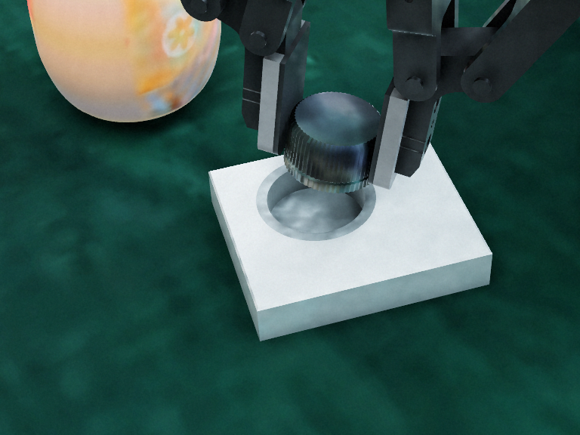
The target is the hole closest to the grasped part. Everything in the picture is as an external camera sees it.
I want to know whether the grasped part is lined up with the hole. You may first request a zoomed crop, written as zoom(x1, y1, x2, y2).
zoom(190, 90, 440, 340)
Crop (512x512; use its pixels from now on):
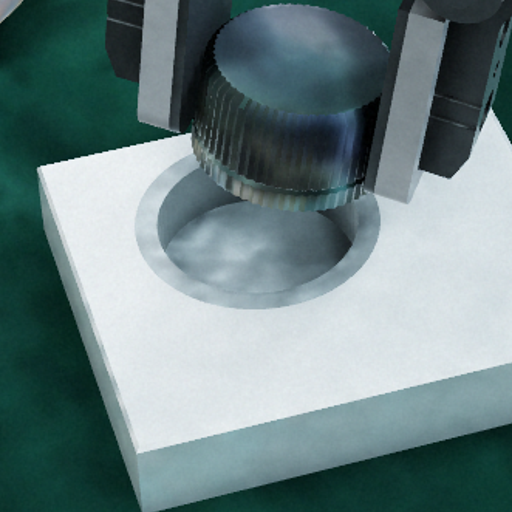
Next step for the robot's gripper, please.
Tilt the grasped part's upper end 8° left and 3° toward the camera, pivoting on its bottom. Move the grasped part 5 mm left and 6 mm toward the camera. Then push it straight in.
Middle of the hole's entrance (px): (257, 221)
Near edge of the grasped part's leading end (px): (292, 211)
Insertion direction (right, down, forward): [0.04, 0.71, 0.70]
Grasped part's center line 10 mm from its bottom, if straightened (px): (287, 97)
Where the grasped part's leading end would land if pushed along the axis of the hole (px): (290, 193)
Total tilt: 9°
